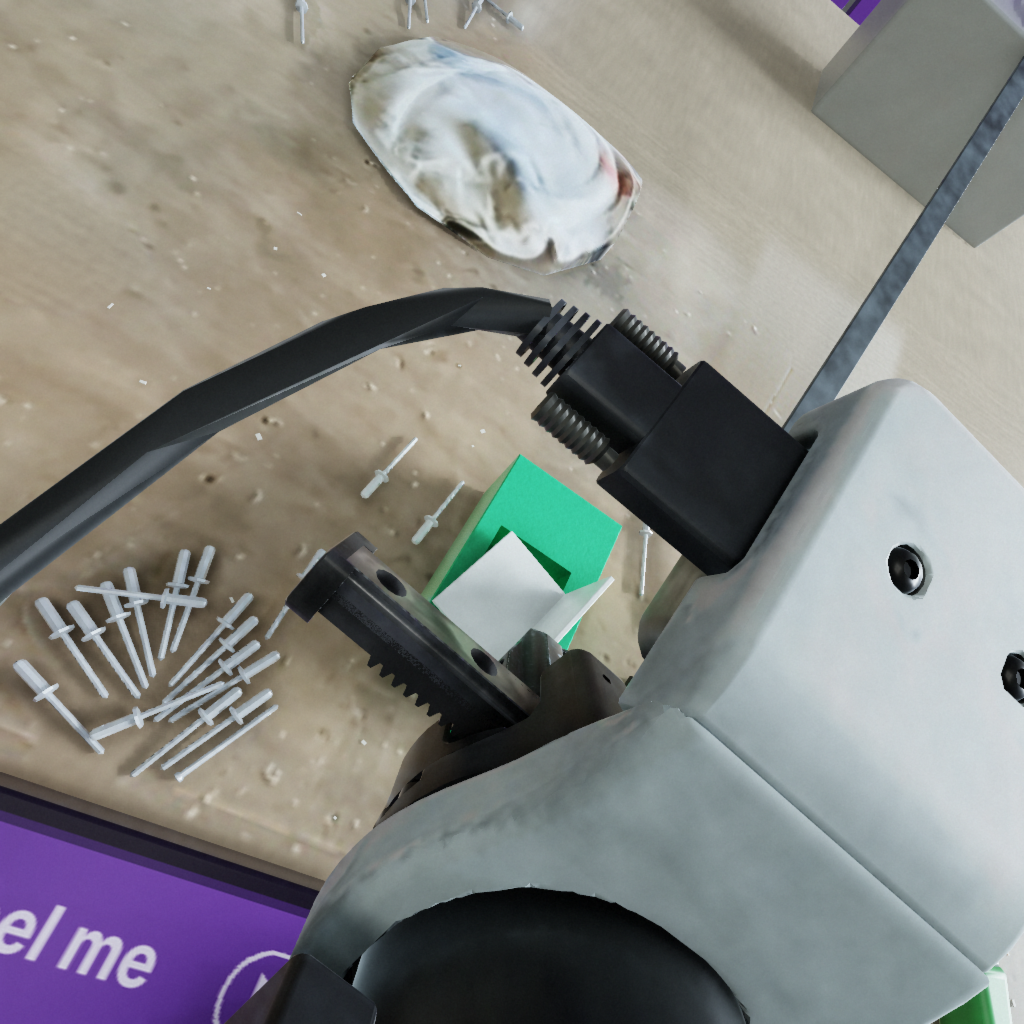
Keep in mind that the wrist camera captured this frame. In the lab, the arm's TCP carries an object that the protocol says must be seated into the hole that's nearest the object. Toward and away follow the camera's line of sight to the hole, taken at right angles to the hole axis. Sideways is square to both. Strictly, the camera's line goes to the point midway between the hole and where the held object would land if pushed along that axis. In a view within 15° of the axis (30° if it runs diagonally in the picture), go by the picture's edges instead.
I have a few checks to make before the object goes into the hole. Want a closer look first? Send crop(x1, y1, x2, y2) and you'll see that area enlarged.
crop(330, 450, 610, 730)
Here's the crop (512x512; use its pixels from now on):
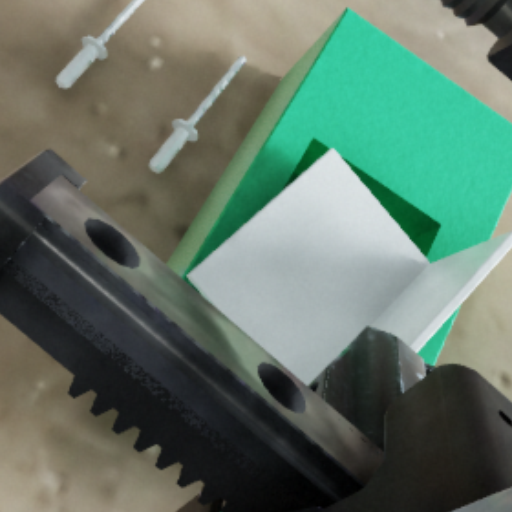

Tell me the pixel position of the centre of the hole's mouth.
[335, 262]

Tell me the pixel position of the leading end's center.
[315, 273]

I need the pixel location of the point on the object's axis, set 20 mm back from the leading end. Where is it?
[357, 253]

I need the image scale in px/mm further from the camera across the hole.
4.3

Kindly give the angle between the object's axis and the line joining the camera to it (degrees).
25

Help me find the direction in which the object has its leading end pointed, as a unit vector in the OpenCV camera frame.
[-0.40, 0.32, 0.86]

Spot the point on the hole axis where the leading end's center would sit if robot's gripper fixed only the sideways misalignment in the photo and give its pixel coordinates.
[343, 257]

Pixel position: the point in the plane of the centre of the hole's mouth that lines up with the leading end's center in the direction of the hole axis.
[308, 277]

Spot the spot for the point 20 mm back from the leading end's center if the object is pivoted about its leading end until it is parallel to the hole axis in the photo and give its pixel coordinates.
[354, 252]

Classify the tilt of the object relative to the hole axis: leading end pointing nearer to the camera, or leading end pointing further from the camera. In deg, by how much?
1° nearer

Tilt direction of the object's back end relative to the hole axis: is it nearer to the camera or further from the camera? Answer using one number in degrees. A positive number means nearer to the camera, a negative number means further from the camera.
-1

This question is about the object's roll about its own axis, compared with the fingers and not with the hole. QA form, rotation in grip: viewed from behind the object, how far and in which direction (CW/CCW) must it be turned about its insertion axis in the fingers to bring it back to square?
10° CCW

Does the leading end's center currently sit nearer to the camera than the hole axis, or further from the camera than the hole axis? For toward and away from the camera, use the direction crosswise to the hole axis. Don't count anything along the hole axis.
nearer

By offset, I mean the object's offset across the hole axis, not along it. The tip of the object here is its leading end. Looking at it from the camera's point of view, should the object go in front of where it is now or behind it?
behind

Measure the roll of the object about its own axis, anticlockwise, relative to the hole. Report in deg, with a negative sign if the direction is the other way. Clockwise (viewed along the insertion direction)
-17

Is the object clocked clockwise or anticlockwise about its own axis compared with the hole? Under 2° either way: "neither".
clockwise

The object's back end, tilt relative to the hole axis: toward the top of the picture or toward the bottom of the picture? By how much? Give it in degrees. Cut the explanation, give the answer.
1° down
